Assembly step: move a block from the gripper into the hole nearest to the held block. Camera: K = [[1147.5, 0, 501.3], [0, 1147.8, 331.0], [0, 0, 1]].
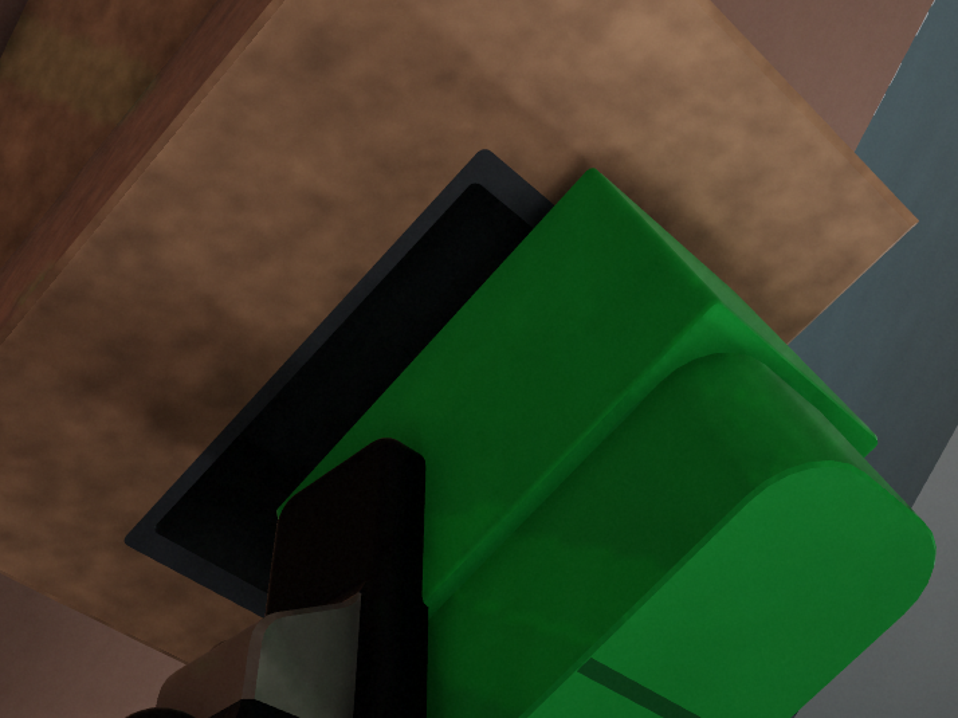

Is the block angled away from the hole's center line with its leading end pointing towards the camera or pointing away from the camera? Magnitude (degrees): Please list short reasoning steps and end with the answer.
Leading end at [508, 401]
50 mm back along its center line: [647, 664]
If it were straight, that would be at [600, 665]
The difference has a component of 14.2 px away from the camera
At about 7.08 px/mm, that's 14.2 / 7.08 = 2.0 mm
Its back end leans asin(2.0 / 50) = 2° that way, so its leading end points towards the camera
Final answer: towards, 2°
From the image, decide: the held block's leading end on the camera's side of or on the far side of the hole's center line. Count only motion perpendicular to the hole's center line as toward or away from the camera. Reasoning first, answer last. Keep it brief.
Leading end at [508, 401], hole at [406, 432]
Gap along the axis ≈ 4.2 mm
Pushed straight in, it lands at [503, 385]
Its miss has a component of 19.7 px towards the camera
Scale that way ≈ 5.95 px/mm
Offset = 19.7 / 5.95 = 3.3 mm
Final answer: camera's side
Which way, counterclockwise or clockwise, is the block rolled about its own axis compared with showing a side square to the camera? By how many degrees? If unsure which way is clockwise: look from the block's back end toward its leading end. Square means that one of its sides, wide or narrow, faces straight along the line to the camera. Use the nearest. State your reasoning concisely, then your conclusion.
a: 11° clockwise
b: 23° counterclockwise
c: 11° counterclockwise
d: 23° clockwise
Across its leading end, its midline runs from [360, 557] to [668, 232]
Square to the camera, that would run from [304, 509] to [710, 294]
So it's rolled about 23° counterclockwise
Final answer: b
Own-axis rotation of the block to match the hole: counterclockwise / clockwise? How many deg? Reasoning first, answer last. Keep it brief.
Across its leading end, its midline runs from [360, 557] to [668, 232]
Matched to the hole, that would run from [361, 558] to [667, 232]
So it's rolled about 0°
Final answer: 0°
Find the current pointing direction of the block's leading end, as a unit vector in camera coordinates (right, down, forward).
[-0.28, -0.48, 0.83]
